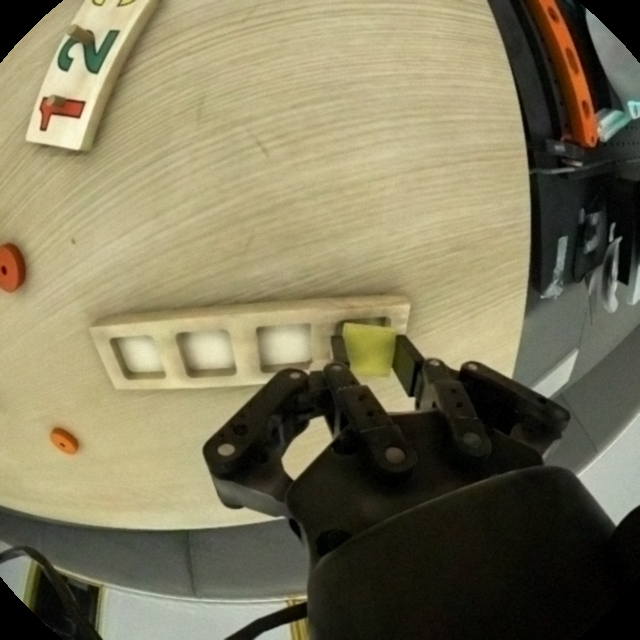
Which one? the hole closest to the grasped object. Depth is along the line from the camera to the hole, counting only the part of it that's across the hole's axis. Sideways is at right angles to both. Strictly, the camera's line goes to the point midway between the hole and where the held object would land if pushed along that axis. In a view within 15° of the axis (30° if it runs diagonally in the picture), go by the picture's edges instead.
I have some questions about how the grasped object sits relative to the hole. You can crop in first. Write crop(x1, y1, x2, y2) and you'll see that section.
crop(300, 270, 400, 370)
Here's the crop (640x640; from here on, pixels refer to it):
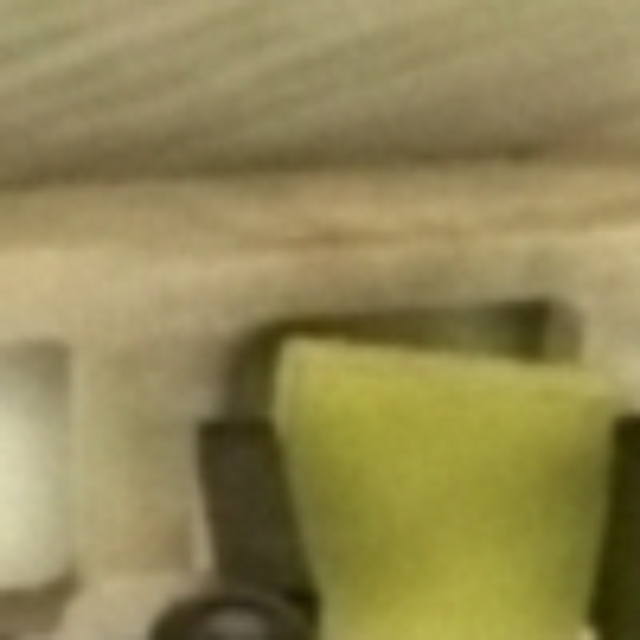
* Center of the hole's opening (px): [407, 463]
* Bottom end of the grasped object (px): [419, 497]
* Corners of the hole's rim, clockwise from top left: [243, 321], [590, 294], [545, 584], [230, 621]
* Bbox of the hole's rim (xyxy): [230, 294, 590, 621]
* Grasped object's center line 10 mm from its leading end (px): [441, 531]
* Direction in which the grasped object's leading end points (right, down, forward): [-0.05, -0.22, 0.97]
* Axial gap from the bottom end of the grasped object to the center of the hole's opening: 8.6 mm
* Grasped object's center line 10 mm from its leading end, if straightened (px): [450, 557]
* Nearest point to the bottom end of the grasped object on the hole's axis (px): [432, 511]
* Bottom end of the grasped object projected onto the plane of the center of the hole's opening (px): [394, 449]
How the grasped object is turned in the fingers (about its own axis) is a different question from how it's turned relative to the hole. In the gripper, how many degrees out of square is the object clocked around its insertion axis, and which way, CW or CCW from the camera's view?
7.1° CW
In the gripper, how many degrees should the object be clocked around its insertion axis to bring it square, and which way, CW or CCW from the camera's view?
7.1° CCW
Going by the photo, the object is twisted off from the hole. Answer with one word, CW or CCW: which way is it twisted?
CW
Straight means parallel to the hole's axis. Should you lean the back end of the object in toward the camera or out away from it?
away
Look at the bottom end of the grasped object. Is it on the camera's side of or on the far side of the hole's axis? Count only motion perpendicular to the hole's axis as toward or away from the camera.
Camera's side
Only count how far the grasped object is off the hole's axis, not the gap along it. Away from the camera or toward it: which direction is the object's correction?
Away from the camera.
